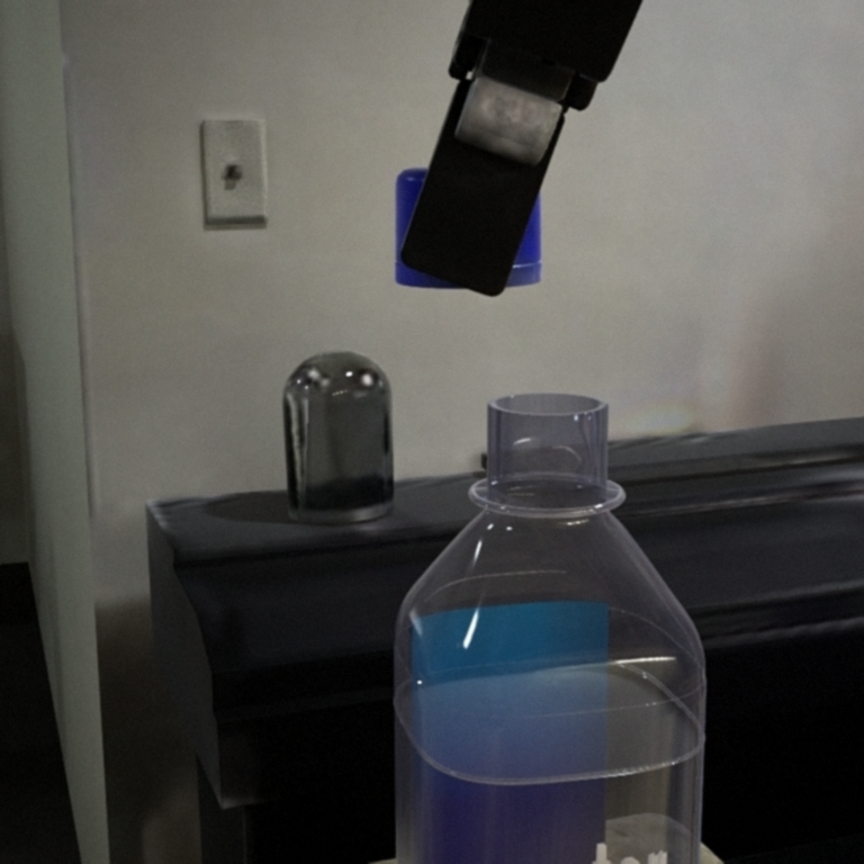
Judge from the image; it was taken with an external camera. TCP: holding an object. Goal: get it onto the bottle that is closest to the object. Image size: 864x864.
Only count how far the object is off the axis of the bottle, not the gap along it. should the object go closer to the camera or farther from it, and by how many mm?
closer to the camera, 6.2 mm
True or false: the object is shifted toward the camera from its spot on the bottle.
False
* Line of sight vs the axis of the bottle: 79.0 degrees
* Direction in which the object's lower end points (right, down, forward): [0.01, 0.98, 0.20]
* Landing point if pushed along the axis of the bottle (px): (468, 397)
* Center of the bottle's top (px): (547, 403)
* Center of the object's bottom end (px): (468, 281)
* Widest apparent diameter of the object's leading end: 146 px
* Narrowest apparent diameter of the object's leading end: 15 px
